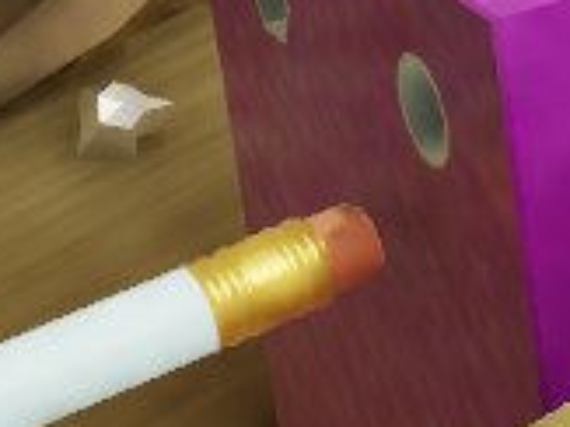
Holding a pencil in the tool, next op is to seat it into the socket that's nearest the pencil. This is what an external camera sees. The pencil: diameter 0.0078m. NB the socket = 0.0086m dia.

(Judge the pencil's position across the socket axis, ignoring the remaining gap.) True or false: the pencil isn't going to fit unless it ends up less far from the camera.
True
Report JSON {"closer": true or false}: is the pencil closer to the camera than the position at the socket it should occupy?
{"closer": false}
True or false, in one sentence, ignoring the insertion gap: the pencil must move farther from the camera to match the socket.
False, it must not move farther from the camera.
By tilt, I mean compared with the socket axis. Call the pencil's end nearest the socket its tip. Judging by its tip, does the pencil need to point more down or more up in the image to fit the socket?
down
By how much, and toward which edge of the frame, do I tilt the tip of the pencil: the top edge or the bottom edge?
6° toward the bottom edge
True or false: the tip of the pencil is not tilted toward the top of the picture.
False
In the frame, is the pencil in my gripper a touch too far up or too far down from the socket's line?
down
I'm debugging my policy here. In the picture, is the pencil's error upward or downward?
Downward
